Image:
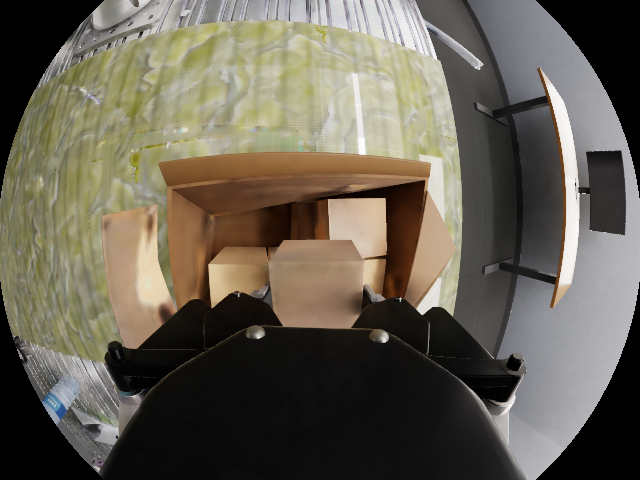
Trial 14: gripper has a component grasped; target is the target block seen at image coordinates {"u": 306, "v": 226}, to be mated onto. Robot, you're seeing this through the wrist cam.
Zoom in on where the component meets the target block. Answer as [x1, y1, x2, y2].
[230, 160, 430, 360]
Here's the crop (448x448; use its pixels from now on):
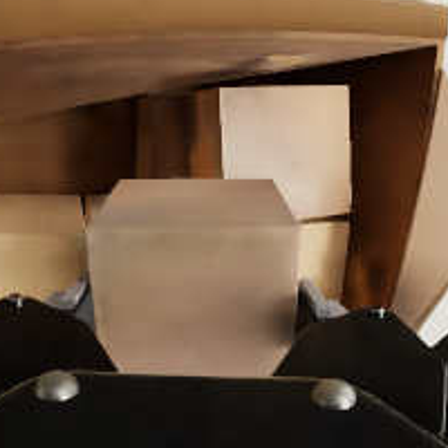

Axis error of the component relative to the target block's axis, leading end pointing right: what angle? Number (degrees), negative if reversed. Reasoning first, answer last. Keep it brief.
Leading end at [197, 248]
50 mm back along its center line: [199, 313]
If it were straight, that would be at [242, 291]
The difference has a component of 40.7 px left
At about 3.27 px/mm, that's 40.7 / 3.27 = 12.4 mm
Its tail end leans asin(12.4 / 50) = 14° that way, so its leading end points right
So: 14

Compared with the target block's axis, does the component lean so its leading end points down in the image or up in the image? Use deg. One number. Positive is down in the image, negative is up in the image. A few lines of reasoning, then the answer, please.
Leading end at [197, 248]
50 mm back along its center line: [199, 313]
If it were straight, that would be at [242, 291]
The difference has a component of 19.9 px down in the image
At about 3.14 px/mm, that's 19.9 / 3.14 = 6.3 mm
Its tail end leans asin(6.3 / 50) = 7° that way, so its leading end points up in the image
So: -7

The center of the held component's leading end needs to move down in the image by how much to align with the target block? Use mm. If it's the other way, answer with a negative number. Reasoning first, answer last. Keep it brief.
Leading end at [197, 248], target block at [171, 149]
Gap along the axis ≈ 65.1 mm
Pushed straight on, it lands at [164, 216]
Its miss has a component of 66.9 px down in the image
Scale that way ≈ 1.96 px/mm
Offset = 66.9 / 1.96 = 34.1 mm
So: -34.1
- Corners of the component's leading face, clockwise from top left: [119, 178], [275, 178], [268, 310], [127, 311]
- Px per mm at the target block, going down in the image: 2.0
